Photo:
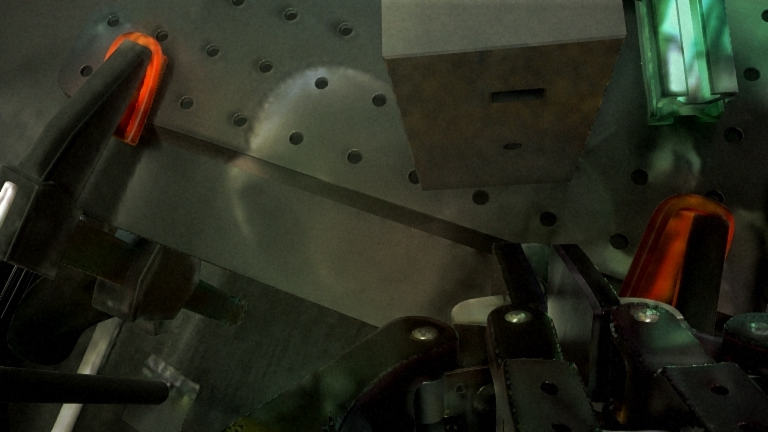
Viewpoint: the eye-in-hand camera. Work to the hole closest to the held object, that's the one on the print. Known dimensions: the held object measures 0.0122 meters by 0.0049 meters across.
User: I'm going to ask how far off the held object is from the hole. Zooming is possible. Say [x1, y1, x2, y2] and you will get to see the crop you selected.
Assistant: [420, 40, 670, 290]
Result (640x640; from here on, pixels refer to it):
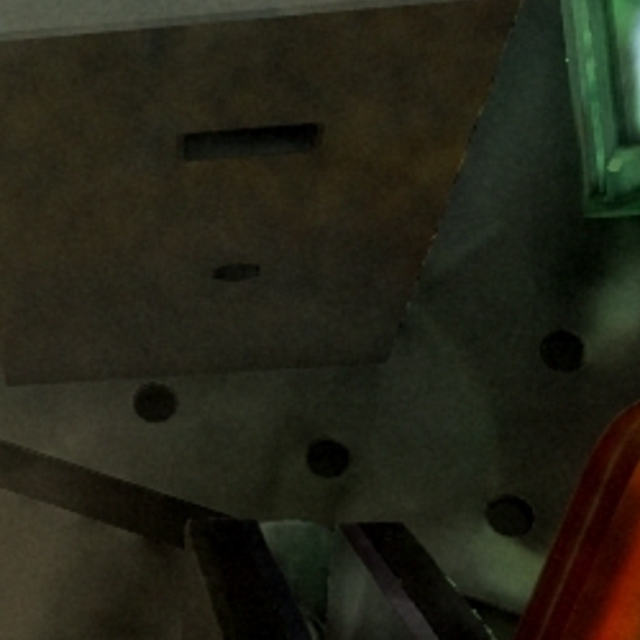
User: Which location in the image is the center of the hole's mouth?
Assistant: (249, 142)
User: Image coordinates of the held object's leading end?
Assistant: (277, 524)
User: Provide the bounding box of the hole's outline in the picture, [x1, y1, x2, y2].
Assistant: [182, 123, 318, 160]
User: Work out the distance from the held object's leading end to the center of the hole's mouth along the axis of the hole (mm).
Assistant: 38.2 mm
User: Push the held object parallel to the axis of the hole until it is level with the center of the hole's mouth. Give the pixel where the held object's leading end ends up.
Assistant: (250, 184)
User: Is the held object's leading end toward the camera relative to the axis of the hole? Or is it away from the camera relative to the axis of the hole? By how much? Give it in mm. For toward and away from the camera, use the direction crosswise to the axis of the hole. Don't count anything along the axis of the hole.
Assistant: Away, 10.2 mm
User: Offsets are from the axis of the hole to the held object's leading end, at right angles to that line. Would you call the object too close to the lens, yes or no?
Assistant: No
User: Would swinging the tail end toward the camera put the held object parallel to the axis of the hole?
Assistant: Yes
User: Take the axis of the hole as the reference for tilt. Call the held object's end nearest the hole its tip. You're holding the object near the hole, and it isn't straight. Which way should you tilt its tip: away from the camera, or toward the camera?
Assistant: away
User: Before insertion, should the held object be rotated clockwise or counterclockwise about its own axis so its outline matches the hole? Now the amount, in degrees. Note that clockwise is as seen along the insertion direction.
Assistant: Counterclockwise, 12°
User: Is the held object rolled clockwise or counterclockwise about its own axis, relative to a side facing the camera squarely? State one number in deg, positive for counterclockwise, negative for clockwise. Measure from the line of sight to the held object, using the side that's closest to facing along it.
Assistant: -16
